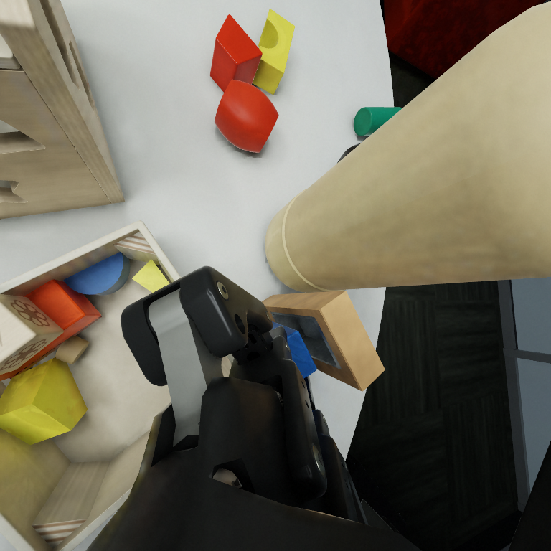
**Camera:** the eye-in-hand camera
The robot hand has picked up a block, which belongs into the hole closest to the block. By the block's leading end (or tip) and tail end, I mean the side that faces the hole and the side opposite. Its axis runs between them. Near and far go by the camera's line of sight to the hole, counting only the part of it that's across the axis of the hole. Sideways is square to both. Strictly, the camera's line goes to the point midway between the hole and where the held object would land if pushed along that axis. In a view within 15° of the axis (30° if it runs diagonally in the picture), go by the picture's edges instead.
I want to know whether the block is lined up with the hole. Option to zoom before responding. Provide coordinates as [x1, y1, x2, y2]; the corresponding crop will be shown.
[240, 270, 380, 410]
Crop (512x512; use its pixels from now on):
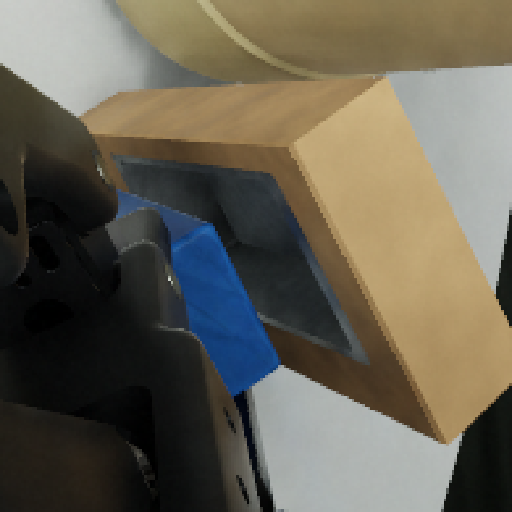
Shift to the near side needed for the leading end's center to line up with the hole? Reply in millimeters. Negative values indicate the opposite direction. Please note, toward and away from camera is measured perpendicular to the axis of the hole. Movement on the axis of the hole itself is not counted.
+10
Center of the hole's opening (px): (217, 241)
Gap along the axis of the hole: 4 mm
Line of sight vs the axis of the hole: 71°
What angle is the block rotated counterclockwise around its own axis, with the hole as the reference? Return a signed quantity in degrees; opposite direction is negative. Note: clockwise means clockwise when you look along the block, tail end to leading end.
+2
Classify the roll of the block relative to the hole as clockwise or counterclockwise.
Counterclockwise
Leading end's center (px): (188, 262)
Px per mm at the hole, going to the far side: 1.7
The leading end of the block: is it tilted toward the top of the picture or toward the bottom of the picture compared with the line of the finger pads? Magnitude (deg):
Unclear from this view: probably between 46° up and 8° down. I'd look again from closer, or from another side.
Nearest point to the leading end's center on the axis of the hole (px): (200, 254)
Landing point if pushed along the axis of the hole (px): (205, 250)
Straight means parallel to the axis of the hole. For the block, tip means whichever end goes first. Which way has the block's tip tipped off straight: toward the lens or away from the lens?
Toward the lens, by 4°.
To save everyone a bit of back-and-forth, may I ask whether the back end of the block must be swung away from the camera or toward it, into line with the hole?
Toward
